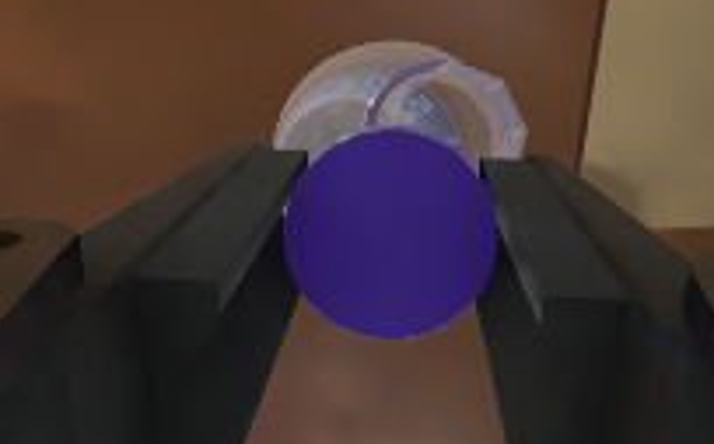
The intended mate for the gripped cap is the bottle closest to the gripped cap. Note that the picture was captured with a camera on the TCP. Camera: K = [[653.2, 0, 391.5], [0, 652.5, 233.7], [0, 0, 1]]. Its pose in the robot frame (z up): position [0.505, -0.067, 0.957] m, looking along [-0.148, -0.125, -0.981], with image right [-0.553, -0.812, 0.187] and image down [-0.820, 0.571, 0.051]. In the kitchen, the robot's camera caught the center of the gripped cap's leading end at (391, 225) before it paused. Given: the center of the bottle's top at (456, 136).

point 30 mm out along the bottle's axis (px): (518, 115)
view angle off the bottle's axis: 17°
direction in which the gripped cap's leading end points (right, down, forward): [0.02, -0.18, 0.98]
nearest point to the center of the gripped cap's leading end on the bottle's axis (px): (474, 130)
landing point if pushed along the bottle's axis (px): (380, 223)
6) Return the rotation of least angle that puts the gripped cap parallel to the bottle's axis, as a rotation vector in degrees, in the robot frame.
[14, 0, 0]
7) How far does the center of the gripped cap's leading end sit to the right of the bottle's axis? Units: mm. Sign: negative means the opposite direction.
-14.1
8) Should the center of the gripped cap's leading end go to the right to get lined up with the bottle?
yes
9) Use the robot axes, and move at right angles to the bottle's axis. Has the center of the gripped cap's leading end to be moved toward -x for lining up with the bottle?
no
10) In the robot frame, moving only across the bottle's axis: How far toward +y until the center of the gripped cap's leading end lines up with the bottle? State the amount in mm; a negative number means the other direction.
-20.6
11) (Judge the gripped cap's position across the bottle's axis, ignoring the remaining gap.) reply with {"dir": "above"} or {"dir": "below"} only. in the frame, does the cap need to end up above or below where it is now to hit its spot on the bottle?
{"dir": "above"}
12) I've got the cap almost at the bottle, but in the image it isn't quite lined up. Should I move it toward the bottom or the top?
top
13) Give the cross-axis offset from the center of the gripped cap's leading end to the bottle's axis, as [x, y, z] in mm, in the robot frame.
[5.1, -20.6, 0.0]
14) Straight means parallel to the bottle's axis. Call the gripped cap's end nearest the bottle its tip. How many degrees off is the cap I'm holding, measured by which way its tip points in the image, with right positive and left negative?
12°
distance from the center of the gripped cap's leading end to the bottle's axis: 21.2 mm
